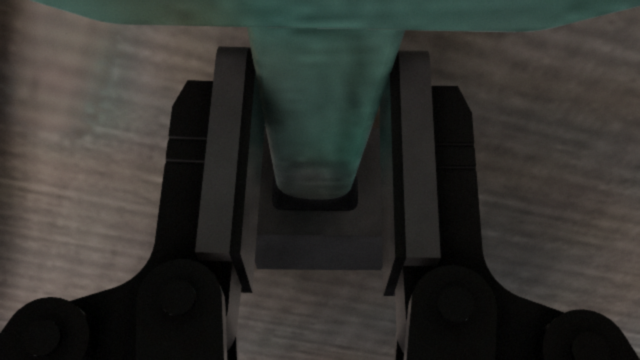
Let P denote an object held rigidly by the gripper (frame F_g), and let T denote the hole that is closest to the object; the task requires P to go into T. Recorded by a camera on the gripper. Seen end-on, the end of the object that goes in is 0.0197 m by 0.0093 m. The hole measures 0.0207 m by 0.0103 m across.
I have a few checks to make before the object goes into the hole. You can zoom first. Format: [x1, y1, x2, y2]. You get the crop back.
[200, 40, 430, 270]
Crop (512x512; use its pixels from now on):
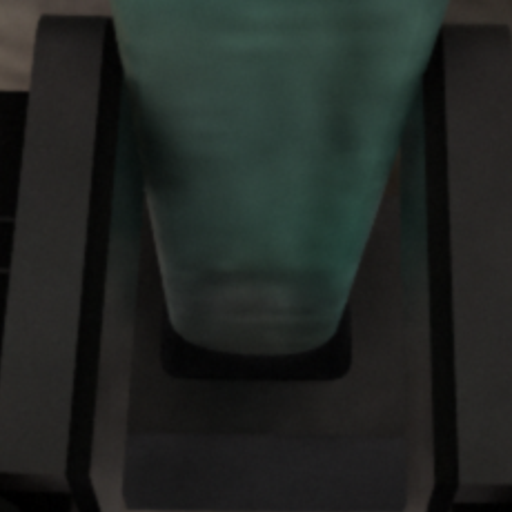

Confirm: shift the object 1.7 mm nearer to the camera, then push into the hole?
Yes. It's already straight, so go ahead.

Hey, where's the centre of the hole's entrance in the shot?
(256, 334)

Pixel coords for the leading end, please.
(255, 319)

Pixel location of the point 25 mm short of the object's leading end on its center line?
(261, 231)

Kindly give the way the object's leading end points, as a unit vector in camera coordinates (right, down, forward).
[-0.03, 0.34, 0.94]

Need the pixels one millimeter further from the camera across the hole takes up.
8.7

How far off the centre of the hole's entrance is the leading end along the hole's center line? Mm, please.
0.1 mm

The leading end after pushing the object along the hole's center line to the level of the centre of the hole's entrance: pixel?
(255, 319)

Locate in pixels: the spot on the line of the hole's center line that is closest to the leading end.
(256, 334)

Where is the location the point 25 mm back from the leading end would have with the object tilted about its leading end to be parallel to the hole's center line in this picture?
(257, 232)

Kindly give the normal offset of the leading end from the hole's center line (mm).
1.7 mm
